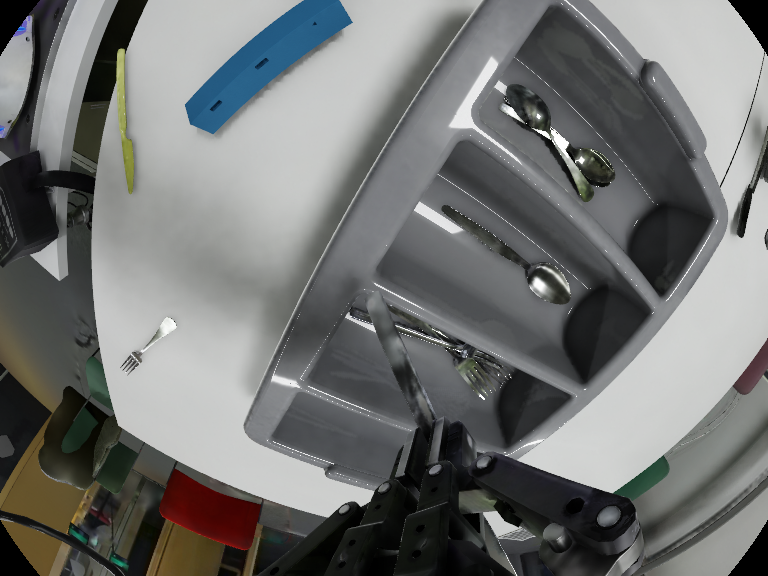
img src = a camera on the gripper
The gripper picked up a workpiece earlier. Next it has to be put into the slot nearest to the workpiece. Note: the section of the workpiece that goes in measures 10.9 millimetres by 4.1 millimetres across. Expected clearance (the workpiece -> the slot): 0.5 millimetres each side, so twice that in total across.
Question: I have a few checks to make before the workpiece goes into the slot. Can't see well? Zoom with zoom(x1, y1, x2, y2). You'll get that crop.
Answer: zoom(100, 0, 520, 420)
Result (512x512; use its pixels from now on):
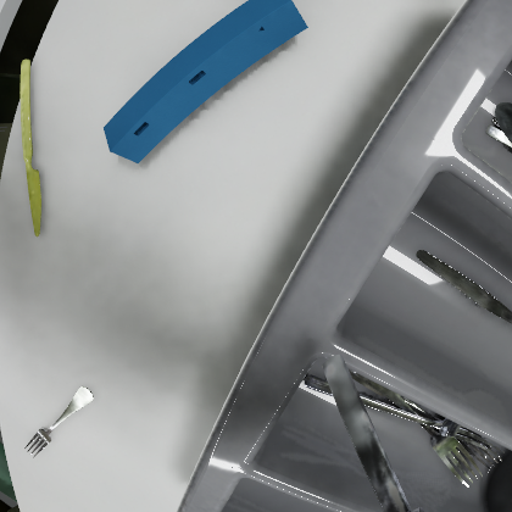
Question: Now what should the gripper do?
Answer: Swing the workpiece's tail end 4° right and 20° away from the camera, pivoting on its leading end. Shift the workpiece 9.8 mm right and 4.5 mm toward the camera. Then push it straight in.
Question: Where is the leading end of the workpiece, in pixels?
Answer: [331, 359]
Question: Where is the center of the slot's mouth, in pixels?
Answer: [197, 77]
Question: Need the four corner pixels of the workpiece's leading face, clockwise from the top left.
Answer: [320, 364], [338, 352], [342, 354], [324, 365]
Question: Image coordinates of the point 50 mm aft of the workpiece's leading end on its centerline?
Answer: [376, 460]
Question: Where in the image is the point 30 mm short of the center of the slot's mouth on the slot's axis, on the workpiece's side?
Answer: [211, 102]
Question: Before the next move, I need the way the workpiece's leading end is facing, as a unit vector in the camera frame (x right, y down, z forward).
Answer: [-0.39, -0.83, 0.41]
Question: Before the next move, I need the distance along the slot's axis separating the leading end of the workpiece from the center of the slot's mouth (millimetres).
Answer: 196.9 mm
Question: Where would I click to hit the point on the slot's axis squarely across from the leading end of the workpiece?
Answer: [350, 348]
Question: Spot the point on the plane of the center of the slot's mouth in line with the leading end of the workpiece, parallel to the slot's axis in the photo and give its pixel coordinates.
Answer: [186, 89]
